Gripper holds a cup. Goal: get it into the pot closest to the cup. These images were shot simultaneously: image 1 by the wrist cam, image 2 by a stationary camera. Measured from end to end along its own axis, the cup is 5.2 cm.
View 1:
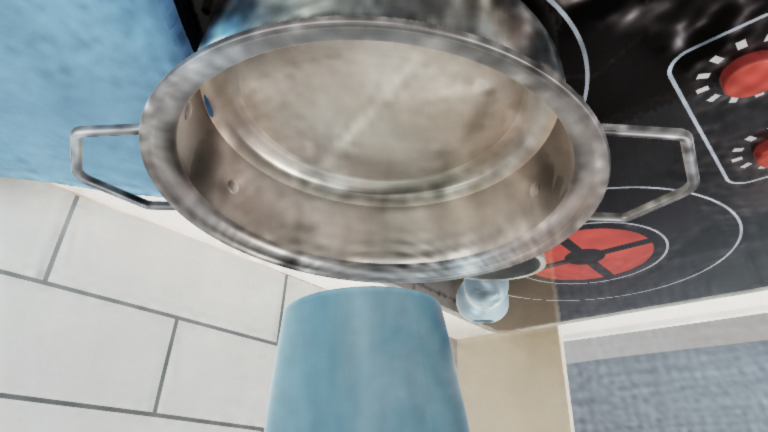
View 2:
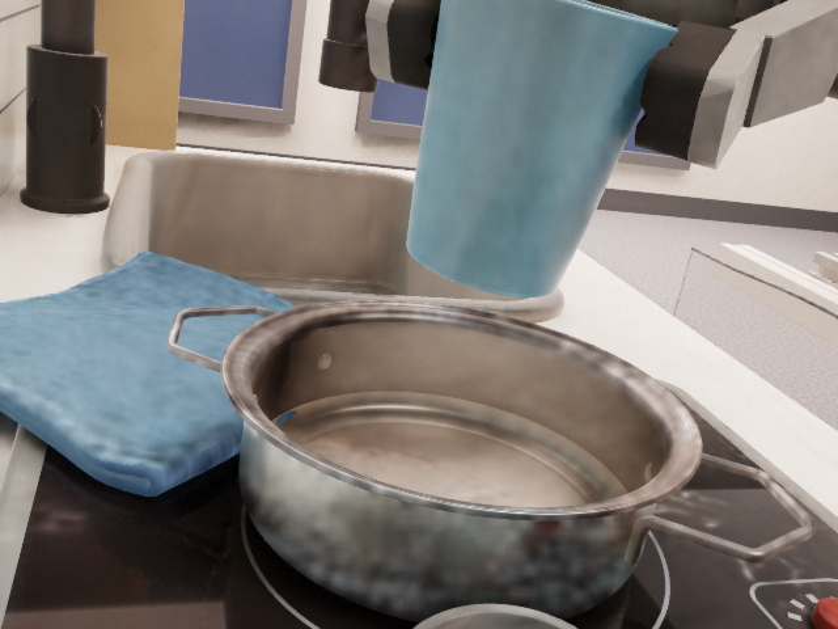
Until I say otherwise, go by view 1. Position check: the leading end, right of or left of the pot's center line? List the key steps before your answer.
Leading end at (362, 313), pot at (367, 198)
Gap along the axis ≈ 26.7 mm
Pushed straight in, it lands at (371, 200)
Its miss has a component of 4.0 px right
Scale that way ≈ 4.38 px/mm
Offset = 4.0 / 4.38 = 0.9 mm
Answer: right
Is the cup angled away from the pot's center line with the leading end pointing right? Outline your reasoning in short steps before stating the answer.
Leading end at (362, 313)
20 mm back along its center line: (366, 419)
If it were straight, that would be at (354, 419)
The difference has a component of 11.7 px right
At about 5.47 px/mm, that's 11.7 / 5.47 = 2.1 mm
Its back end leans asin(2.1 / 20) = 6° that way, so its leading end points left
Answer: no
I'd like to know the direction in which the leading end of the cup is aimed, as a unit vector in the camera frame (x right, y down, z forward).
[-0.06, -0.88, 0.48]
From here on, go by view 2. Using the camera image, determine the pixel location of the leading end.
(482, 263)
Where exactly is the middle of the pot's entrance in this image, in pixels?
(457, 380)
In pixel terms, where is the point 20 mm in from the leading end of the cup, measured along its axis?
(510, 168)
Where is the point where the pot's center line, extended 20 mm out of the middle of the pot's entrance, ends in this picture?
(473, 292)
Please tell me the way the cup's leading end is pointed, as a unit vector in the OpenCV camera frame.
[-0.24, 0.89, 0.39]
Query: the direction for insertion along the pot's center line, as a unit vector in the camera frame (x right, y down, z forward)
[-0.16, 0.93, 0.34]
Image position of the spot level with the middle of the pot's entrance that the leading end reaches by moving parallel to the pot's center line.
(459, 382)
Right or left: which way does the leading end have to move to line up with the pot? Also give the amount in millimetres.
0.6 mm left
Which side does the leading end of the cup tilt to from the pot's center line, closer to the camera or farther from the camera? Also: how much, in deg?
3° farther
